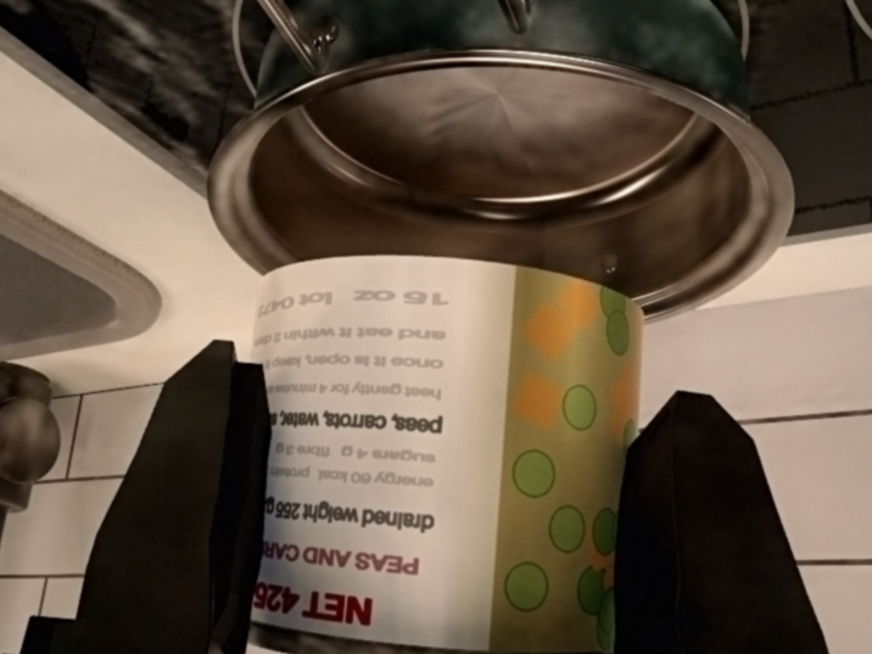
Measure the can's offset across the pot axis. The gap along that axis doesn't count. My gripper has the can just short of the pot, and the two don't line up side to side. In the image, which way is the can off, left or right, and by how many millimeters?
Left, 6.8 mm
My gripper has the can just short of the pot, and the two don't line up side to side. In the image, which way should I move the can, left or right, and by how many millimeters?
Right, 6.8 mm
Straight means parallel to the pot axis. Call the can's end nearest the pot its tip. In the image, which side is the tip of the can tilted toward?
Right
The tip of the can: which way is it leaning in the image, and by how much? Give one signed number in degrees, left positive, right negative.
-2°
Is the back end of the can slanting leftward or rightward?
It slants leftward.
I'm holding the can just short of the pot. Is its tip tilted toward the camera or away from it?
Toward the camera.
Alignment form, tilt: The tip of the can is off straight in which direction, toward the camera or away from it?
The tip is off straight by 11° toward the camera.
